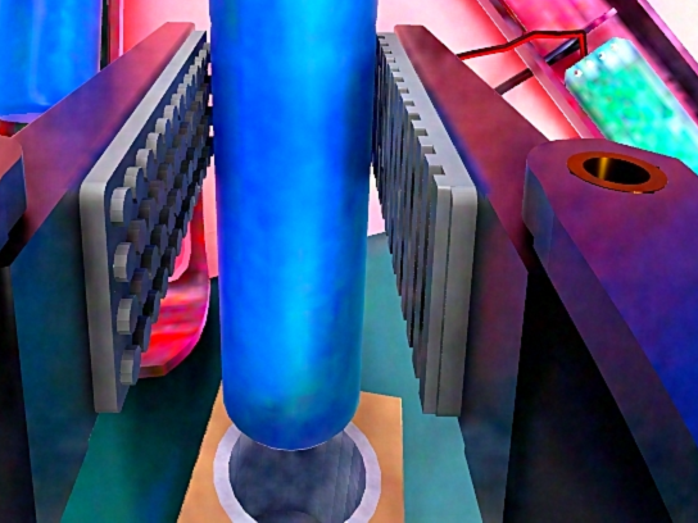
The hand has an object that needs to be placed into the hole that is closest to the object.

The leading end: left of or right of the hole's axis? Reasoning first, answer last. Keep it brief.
Leading end at [291, 396], hole at [297, 467]
Gap along the axis ≈ 15.6 mm
Pushed straight in, it lands at [284, 463]
Its miss has a component of 13.4 px left
Scale that way ≈ 5.37 px/mm
Offset = 13.4 / 5.37 = 2.5 mm
Final answer: left
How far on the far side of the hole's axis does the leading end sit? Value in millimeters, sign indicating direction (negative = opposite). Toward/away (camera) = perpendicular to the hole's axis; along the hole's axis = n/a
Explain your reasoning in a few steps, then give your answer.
Leading end at [291, 396], hole at [297, 467]
Gap along the axis ≈ 15.6 mm
Pushed straight in, it lands at [284, 463]
Its miss has a component of 1.9 px away from the camera
Scale that way ≈ 4.8 px/mm
Offset = 1.9 / 4.8 = 0.4 mm
Final answer: +0.4
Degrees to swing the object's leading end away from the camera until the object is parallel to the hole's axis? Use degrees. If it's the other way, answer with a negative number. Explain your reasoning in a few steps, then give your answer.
Leading end at [291, 396]
50 mm back along its center line: [292, 148]
If it were straight, that would be at [317, 143]
The difference has a component of 7.1 px toward the camera
At about 2.74 px/mm, that's 7.1 / 2.74 = 2.6 mm
Its tail end leans asin(2.6 / 50) = 3° that way, so its leading end points away from the camera
Final answer: -3
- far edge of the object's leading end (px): [297, 345]
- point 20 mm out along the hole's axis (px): [307, 379]
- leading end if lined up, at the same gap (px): [305, 399]
